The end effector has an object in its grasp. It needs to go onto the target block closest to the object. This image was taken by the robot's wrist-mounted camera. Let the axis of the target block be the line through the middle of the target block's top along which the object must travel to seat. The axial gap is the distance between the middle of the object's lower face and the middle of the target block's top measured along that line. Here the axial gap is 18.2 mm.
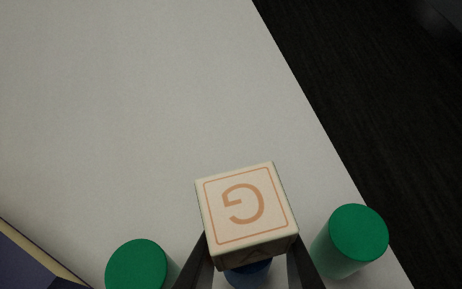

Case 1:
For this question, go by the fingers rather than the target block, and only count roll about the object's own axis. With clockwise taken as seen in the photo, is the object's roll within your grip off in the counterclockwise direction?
Yes
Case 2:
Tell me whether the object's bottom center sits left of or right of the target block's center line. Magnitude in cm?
0.00 cm
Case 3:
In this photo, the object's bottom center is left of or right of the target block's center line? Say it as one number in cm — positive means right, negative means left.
0.00
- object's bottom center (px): (245, 228)
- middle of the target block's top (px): (245, 240)
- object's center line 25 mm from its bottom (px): (245, 207)
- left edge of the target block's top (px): (214, 241)
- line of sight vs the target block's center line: 14.4 deg
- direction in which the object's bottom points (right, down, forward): [0.03, 0.53, 0.85]
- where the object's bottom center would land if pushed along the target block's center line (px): (245, 240)
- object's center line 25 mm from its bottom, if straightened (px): (244, 207)
